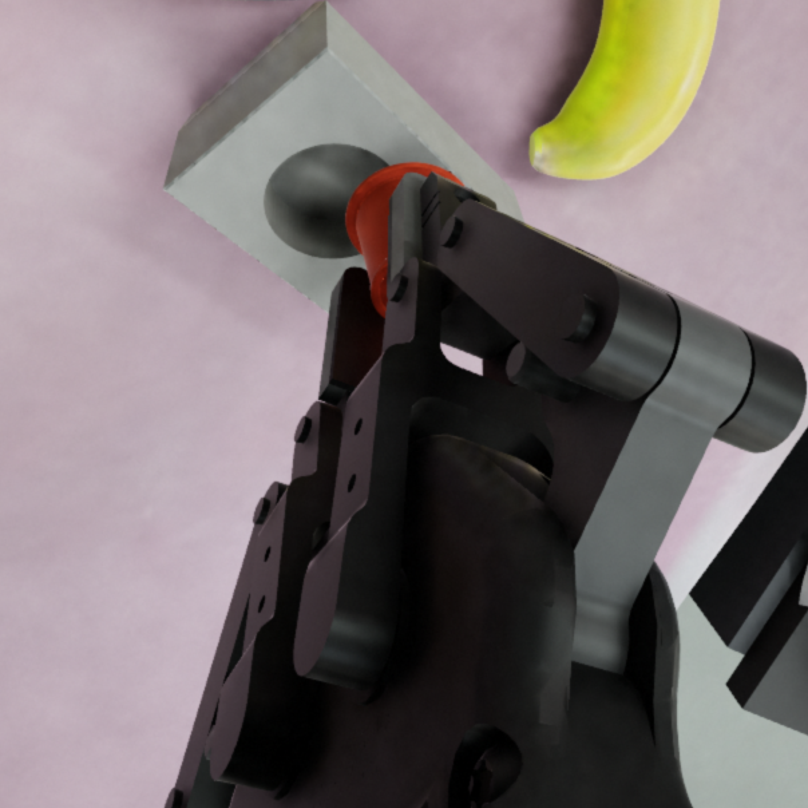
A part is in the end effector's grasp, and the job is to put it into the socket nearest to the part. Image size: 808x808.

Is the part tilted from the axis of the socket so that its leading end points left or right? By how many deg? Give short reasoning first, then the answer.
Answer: Leading end at [409, 215]
10 mm back along its center line: [413, 240]
If it were straight, that would be at [413, 240]
The difference has a component of 0.4 px left
At about 4.29 px/mm, that's 0.4 / 4.29 = 0.1 mm
Its back end leans asin(0.1 / 10) = 1° that way, so its leading end points right
Answer: right, 1 degree
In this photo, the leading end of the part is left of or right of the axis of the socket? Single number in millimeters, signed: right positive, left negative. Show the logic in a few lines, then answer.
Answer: Leading end at [409, 215], socket at [334, 203]
Gap along the axis ≈ 7.7 mm
Pushed straight in, it lands at [407, 197]
Its miss has a component of 72.7 px right
Scale that way ≈ 4.03 px/mm
Offset = 72.7 / 4.03 = 18.0 mm
Answer: 18.0
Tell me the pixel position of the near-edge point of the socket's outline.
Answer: [327, 143]
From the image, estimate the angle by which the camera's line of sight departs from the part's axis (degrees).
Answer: 35 degrees
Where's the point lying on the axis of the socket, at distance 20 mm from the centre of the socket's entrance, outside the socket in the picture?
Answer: [336, 253]
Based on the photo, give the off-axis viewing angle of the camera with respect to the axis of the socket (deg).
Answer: 34 degrees
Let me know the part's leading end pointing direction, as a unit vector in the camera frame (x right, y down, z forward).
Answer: [-0.12, -0.55, 0.82]
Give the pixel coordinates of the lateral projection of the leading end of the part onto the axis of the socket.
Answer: [335, 221]
